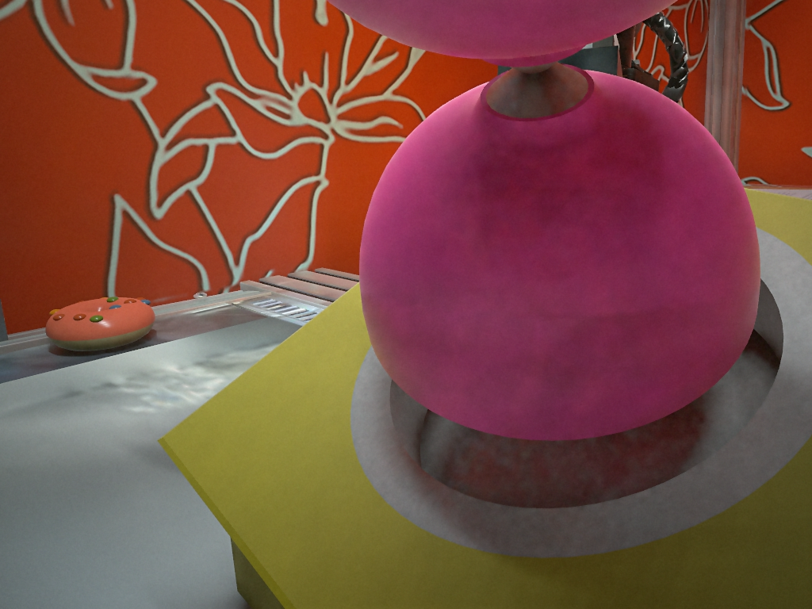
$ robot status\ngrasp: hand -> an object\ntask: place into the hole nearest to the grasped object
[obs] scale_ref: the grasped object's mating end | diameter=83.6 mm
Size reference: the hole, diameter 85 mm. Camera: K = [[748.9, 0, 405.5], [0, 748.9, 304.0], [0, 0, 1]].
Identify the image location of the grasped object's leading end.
[550, 283]

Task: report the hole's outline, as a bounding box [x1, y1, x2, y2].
[390, 229, 783, 507]

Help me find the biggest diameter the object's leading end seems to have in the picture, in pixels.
392

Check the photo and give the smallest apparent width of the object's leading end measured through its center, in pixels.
269

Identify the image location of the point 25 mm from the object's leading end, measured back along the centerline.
[543, 192]

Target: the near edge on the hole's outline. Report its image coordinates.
[619, 498]

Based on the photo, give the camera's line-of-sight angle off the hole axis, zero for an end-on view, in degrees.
48.8

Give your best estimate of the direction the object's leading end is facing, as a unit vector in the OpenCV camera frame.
[0.19, 0.70, 0.69]

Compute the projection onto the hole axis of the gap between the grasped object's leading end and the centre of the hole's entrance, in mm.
11.4

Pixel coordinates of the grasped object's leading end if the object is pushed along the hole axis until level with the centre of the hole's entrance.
[563, 320]

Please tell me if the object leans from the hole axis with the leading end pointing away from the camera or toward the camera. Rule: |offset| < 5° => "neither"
Away

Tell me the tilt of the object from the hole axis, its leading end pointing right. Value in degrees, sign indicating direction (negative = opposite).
-10.1

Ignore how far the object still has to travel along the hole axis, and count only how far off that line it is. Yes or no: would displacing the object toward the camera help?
Yes
